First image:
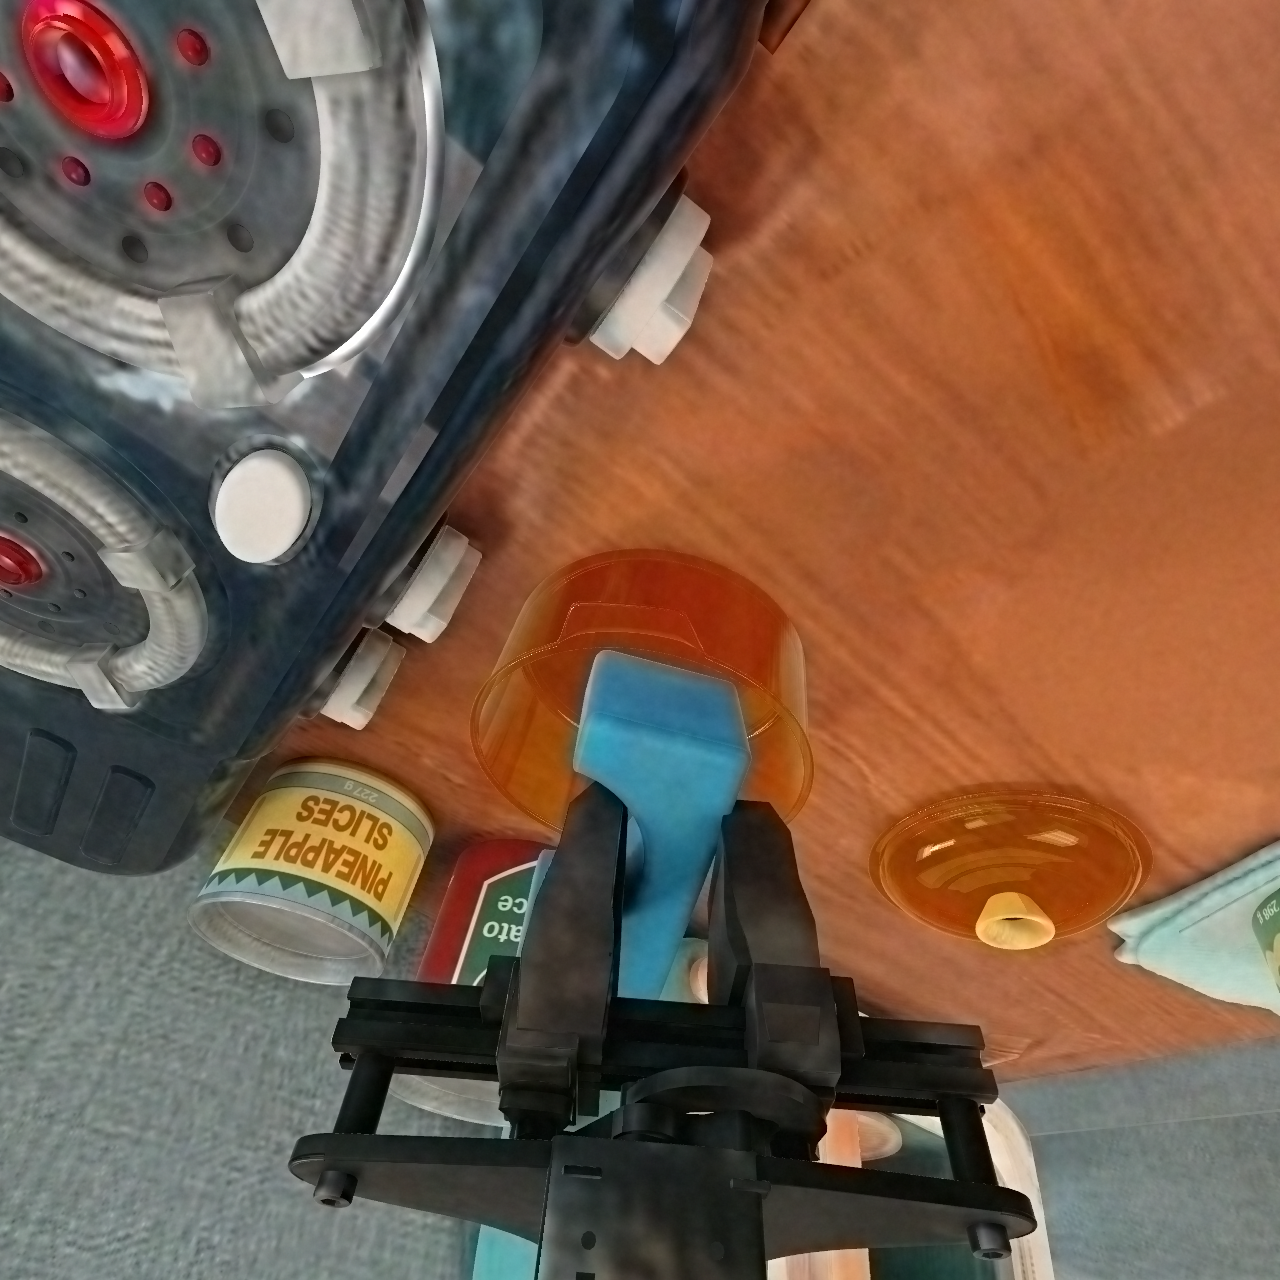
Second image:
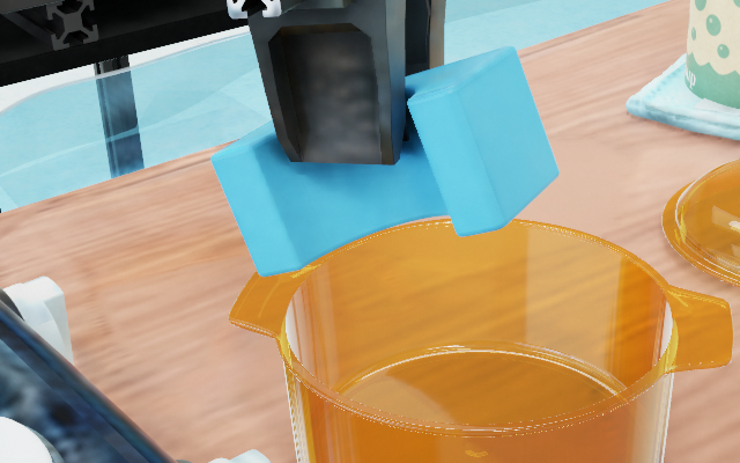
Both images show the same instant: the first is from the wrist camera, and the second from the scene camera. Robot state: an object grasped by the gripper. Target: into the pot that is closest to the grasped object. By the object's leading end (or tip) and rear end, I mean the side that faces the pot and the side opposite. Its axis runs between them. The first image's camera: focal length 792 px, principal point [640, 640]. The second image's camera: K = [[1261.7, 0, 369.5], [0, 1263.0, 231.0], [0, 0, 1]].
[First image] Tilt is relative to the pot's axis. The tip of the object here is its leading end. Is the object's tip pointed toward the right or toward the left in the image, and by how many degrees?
Toward the left, 5°

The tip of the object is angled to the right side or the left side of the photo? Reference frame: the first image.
It is angled to the left side.

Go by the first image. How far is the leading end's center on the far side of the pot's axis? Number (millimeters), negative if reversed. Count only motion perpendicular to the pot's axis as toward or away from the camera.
-15.3

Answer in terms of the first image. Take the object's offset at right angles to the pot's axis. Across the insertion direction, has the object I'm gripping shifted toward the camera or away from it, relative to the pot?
It has shifted toward the camera.

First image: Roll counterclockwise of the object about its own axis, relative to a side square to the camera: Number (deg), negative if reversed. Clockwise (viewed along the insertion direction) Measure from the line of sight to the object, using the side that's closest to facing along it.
-13

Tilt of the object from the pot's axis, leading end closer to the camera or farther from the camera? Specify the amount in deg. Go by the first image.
22° farther

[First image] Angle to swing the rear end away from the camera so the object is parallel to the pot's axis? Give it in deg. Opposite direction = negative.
22

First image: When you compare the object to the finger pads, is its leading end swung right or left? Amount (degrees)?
1° left
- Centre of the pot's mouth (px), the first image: [637, 765]
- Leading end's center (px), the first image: [629, 788]
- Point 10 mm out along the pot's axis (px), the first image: [631, 798]
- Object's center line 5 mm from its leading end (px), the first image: [628, 800]
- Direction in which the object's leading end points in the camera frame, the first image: [0.01, -0.38, 0.92]
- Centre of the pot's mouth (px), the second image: [476, 308]
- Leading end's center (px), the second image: [406, 228]
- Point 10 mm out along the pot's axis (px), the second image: [475, 268]
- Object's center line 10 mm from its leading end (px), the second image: [390, 185]
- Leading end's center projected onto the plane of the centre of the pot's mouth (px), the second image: [409, 299]
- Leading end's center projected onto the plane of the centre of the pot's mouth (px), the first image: [641, 727]

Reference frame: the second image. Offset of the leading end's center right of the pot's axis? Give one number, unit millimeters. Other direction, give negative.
-14.7

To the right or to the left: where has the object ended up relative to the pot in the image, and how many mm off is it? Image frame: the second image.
To the left, 14.7 mm
